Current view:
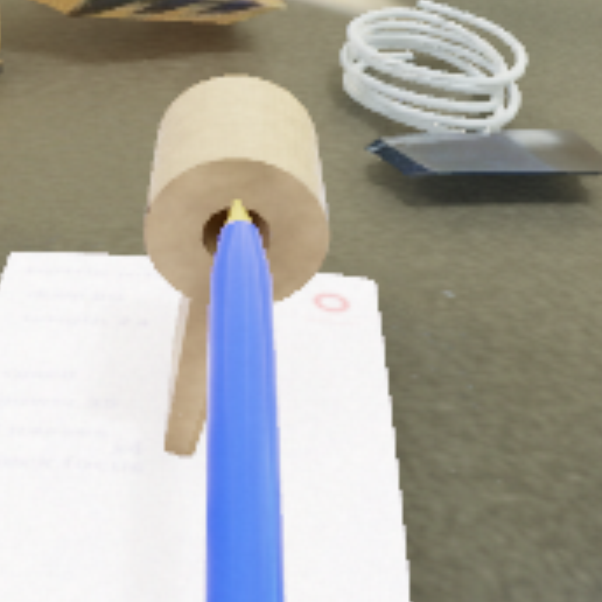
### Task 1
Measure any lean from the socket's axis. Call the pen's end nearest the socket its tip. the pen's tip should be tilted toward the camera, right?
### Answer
no
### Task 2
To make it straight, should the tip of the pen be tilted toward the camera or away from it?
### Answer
The tip should be tilted 6° away from the camera.
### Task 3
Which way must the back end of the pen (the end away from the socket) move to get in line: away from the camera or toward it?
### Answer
Toward it
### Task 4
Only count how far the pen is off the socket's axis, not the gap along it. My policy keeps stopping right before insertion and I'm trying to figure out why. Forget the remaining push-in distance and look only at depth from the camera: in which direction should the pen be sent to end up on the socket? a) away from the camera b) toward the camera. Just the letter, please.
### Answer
a
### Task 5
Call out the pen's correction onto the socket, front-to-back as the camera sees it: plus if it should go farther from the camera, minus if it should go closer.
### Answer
+6.7 mm
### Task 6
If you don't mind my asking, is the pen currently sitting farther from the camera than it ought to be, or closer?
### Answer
closer
